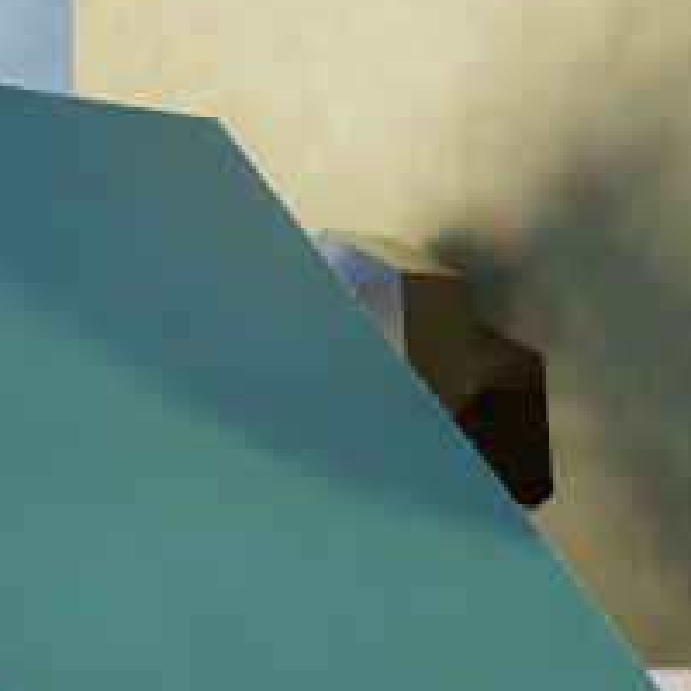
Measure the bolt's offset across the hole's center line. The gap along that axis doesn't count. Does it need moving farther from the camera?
No.

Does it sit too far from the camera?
Yes.

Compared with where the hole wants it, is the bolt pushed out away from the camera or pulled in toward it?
Pushed out

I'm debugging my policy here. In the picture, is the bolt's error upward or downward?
Upward

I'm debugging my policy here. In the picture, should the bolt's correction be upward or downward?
Downward

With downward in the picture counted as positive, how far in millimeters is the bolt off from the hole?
-4 mm
